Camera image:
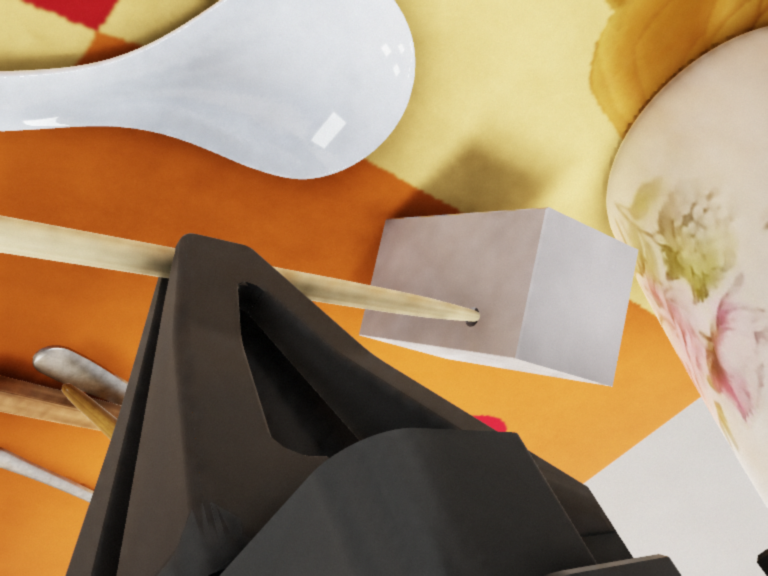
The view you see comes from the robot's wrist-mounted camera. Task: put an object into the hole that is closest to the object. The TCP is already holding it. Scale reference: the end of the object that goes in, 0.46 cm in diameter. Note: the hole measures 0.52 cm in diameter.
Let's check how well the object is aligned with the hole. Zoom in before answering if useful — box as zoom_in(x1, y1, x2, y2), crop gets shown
zoom_in(400, 260, 530, 390)
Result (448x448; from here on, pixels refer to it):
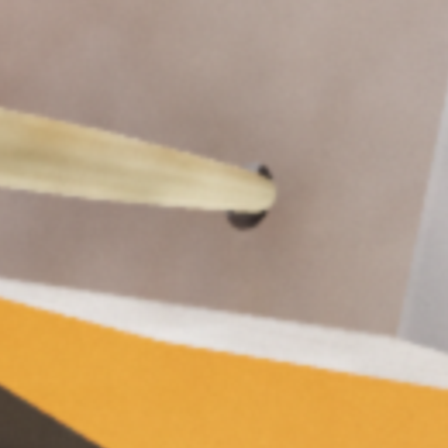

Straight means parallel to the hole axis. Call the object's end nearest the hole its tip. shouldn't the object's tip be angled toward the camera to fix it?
yes

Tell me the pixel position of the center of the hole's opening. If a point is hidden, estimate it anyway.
(248, 196)

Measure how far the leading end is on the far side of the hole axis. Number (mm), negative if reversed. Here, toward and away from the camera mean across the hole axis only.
-5.0

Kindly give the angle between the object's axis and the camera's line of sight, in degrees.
39°

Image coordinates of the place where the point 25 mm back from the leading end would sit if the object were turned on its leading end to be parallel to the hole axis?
(4, 109)

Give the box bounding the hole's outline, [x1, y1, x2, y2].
[224, 162, 273, 230]

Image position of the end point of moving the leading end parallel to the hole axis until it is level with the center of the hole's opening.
(293, 203)

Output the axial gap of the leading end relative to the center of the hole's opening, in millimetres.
2.9 mm

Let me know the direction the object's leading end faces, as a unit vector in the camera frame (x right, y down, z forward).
[0.71, 0.13, 0.69]

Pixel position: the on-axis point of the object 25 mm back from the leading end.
(30, 154)

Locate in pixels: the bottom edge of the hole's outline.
(238, 229)

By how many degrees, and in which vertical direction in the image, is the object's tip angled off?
5° up

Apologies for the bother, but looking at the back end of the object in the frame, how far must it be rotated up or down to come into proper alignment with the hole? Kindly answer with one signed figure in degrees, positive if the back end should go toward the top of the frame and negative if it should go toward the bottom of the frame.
+5°
